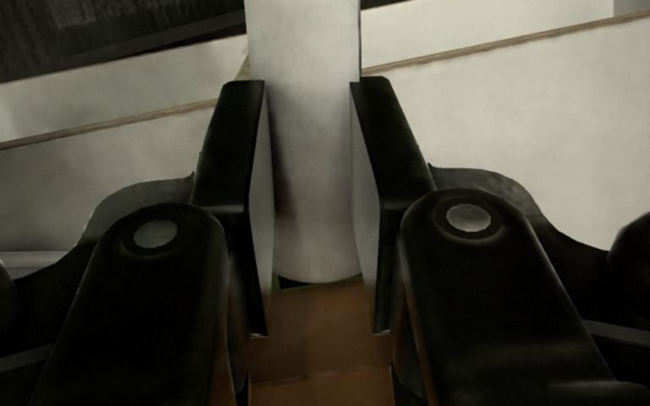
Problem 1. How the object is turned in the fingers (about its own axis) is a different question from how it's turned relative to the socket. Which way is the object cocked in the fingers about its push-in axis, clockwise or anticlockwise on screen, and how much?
clockwise, 9°

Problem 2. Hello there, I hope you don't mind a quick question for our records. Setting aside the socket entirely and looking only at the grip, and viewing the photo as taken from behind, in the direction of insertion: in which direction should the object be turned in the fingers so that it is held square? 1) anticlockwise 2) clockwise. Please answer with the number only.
1

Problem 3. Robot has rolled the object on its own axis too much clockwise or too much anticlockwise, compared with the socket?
clockwise

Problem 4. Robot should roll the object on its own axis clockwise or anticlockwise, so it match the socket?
anticlockwise

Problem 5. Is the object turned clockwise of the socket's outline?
Yes.

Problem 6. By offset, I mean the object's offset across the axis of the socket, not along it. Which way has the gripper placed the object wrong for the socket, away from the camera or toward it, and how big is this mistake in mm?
Toward the camera, 7.2 mm.

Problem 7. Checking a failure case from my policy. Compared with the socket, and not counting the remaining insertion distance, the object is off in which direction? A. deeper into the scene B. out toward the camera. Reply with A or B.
B

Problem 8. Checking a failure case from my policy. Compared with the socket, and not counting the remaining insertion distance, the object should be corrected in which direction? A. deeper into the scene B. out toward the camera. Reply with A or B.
A

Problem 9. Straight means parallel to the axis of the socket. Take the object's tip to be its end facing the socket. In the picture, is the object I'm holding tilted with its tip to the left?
Yes

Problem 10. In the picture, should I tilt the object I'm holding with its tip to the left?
No

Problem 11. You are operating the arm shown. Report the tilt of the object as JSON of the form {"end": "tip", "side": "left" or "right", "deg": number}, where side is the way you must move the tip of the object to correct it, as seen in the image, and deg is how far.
{"end": "tip", "side": "right", "deg": 7}
